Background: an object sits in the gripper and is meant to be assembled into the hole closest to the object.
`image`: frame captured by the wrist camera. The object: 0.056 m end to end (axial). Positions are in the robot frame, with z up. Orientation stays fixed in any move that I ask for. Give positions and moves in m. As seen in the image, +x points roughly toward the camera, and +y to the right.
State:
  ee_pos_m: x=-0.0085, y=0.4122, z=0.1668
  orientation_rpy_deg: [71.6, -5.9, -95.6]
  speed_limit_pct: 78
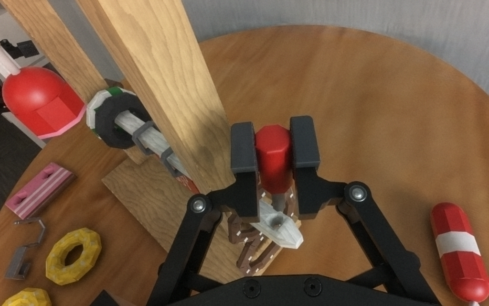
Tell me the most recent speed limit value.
78%

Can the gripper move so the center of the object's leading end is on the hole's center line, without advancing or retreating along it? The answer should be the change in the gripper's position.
x=-0.0038, y=-0.0047, z=0.0000

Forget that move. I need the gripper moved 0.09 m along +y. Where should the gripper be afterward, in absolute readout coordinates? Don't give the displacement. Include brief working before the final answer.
Now at x=-0.0085, y=0.4122, z=0.1668
Move by x=0.0000, y=0.0900, z=0.0000
x: -0.0085 + 0.0000 = -0.0085
y: 0.4122 + 0.0900 = 0.5022
z: 0.1668 + 0.0000 = 0.1668
=> x=-0.0085, y=0.5022, z=0.1668
